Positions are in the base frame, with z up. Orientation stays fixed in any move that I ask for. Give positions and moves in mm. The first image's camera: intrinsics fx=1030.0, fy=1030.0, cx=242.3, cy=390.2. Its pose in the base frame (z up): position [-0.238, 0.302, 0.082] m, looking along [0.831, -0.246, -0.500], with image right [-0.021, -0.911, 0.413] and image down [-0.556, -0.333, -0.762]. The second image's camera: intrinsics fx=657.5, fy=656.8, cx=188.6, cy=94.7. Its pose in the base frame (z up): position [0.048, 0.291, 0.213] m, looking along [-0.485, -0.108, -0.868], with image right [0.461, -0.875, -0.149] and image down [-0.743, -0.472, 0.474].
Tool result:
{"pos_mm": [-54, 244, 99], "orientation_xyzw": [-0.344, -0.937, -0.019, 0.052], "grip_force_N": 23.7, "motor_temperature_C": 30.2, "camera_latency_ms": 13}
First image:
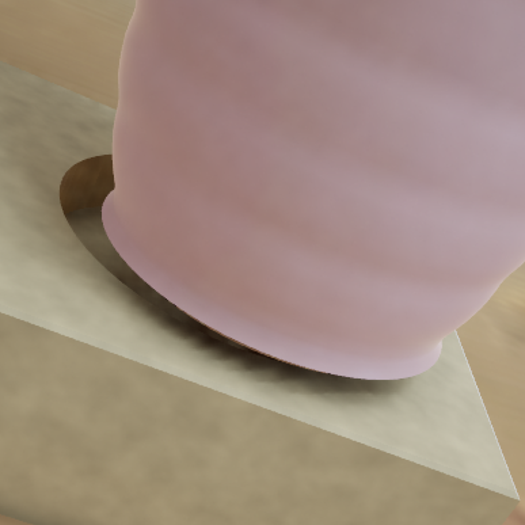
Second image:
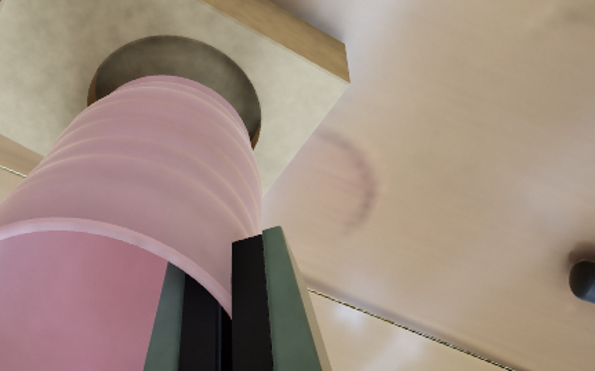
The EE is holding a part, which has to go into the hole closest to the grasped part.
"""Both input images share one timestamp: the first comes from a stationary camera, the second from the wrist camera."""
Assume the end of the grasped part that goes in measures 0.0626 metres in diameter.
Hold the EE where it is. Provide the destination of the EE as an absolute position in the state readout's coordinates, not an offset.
[-54, 244, 99]
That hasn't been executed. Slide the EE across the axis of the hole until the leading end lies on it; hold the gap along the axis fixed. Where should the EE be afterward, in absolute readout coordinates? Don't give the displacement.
[-43, 249, 99]
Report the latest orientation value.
[-0.344, -0.937, -0.019, 0.052]
